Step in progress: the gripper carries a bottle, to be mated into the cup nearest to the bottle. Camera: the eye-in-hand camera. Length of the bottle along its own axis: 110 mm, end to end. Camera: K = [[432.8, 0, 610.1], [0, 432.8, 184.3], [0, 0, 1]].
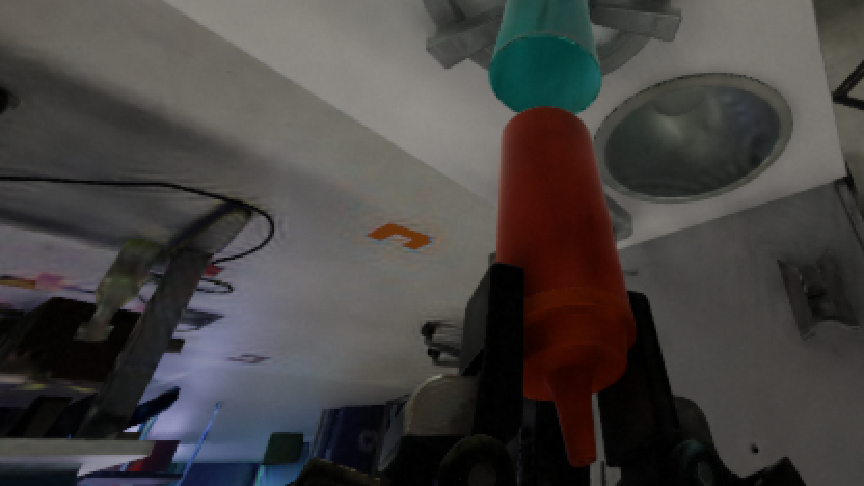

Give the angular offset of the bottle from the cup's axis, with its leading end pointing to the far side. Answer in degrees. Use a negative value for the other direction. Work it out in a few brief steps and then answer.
If it were straight, the bottle would be seen about 50° from end-on
It's seen about 37° from end-on
Its tail end leans 50 - 37 = 13° to the near side, so its leading end points to the far side
Final answer: 13

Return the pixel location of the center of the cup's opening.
[546, 82]

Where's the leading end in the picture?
[546, 142]

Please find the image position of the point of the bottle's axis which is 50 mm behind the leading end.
[547, 242]

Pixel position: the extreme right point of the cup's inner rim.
[599, 84]

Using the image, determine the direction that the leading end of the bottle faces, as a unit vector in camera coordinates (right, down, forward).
[-0.11, -0.68, 0.73]

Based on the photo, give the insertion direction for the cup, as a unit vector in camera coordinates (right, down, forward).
[-0.07, -0.82, 0.57]

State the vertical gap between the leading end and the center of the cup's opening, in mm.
34.5 mm

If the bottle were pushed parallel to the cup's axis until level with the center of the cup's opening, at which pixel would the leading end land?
[547, 81]

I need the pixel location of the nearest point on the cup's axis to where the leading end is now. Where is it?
[545, 143]

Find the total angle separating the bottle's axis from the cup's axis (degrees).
13 deg
